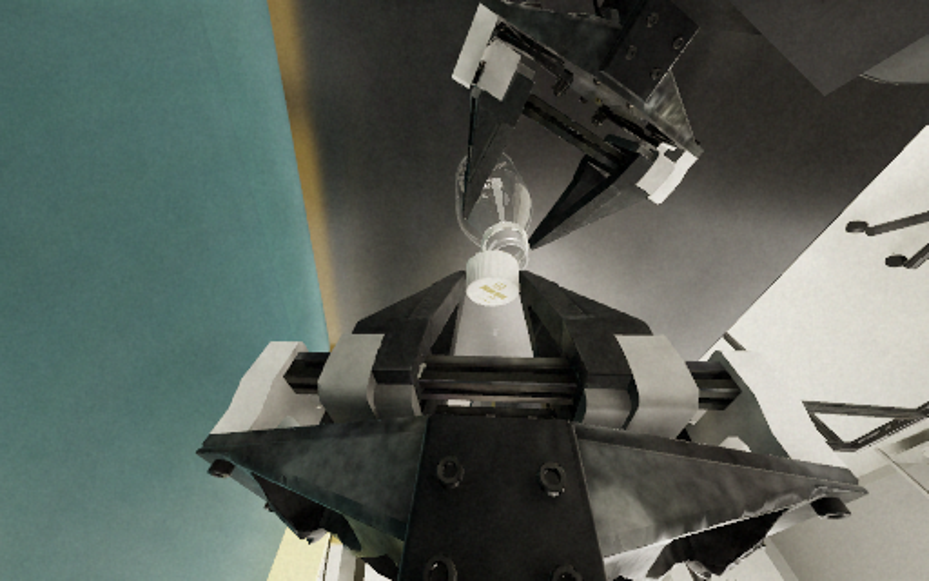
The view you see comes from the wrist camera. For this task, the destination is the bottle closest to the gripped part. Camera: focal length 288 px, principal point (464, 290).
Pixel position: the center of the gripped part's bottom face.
(492, 267)

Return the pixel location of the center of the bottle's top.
(509, 260)

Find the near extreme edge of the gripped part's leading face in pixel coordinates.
(485, 249)

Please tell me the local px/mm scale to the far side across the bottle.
1.4

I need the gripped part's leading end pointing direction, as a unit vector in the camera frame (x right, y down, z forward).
[0.05, -0.83, 0.56]

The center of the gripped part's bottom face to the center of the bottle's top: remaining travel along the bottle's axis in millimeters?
10.3 mm

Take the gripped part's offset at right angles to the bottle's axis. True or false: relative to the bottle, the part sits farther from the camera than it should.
False

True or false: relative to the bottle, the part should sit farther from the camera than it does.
True

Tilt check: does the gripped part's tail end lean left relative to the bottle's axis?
Yes

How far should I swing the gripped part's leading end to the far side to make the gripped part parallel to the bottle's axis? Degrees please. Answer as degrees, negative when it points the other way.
+18

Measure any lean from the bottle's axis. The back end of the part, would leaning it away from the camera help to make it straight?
No

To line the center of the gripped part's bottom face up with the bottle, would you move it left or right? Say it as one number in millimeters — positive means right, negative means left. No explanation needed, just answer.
+10.7

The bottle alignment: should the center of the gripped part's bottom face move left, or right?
Right
